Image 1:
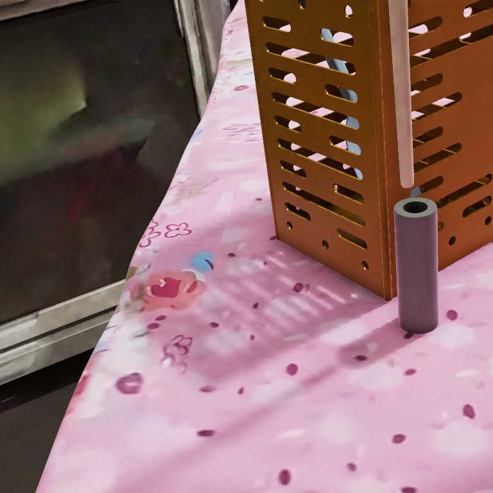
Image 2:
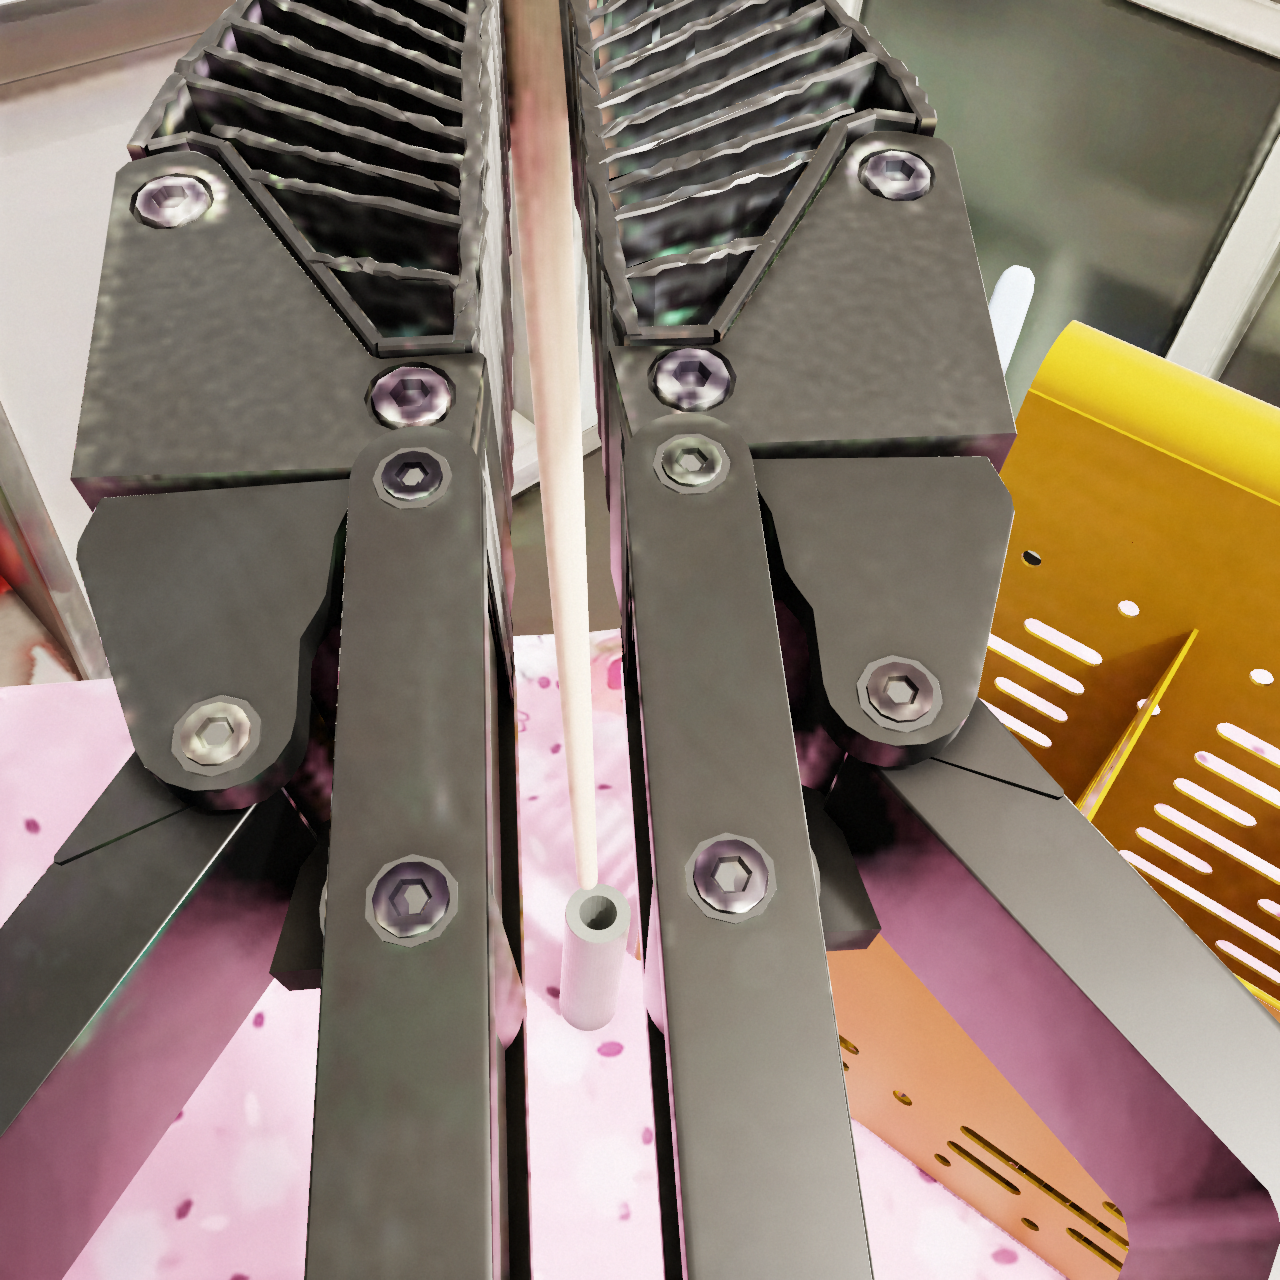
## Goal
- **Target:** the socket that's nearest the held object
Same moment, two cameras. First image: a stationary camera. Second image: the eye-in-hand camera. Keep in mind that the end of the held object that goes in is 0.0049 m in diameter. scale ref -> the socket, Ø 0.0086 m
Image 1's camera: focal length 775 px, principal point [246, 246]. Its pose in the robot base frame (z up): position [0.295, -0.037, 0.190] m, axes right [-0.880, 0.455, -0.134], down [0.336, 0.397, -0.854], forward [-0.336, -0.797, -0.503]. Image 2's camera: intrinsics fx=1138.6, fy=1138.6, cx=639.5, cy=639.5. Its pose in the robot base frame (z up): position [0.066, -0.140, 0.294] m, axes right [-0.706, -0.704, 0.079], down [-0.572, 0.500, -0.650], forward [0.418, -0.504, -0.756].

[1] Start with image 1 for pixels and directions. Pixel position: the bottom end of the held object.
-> [407, 186]

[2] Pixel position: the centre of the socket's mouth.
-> [415, 207]

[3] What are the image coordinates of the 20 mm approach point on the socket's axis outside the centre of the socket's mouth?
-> [413, 155]

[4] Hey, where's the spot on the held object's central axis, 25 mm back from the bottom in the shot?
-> [404, 120]

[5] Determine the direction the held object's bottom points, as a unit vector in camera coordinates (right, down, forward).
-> [0.16, 0.81, 0.56]

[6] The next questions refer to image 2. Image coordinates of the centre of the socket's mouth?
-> [598, 912]

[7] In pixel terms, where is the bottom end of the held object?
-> [587, 883]

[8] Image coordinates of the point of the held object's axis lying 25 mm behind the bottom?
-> [583, 823]

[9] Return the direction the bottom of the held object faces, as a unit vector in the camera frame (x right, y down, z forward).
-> [0.00, 0.65, 0.76]

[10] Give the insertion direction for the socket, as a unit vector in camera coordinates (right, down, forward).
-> [-0.08, 0.65, 0.76]

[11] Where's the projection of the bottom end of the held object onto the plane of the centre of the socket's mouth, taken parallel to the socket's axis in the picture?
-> [585, 903]

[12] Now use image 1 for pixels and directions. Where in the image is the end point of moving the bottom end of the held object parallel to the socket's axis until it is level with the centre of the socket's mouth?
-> [408, 211]

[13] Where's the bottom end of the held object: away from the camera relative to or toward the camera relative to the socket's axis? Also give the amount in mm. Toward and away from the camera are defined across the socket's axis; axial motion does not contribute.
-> 2.6 mm toward

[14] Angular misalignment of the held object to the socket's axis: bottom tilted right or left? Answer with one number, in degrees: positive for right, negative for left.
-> 0.9

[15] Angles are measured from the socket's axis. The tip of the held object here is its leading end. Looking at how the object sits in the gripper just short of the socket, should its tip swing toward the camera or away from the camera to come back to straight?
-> Its tip should swing 4.3° toward the camera.

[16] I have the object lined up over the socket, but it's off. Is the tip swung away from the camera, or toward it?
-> Away from the camera.

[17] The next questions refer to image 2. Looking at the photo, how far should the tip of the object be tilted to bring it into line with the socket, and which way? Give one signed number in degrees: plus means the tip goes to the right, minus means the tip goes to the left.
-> -4.4°

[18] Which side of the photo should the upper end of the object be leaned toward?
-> The right.
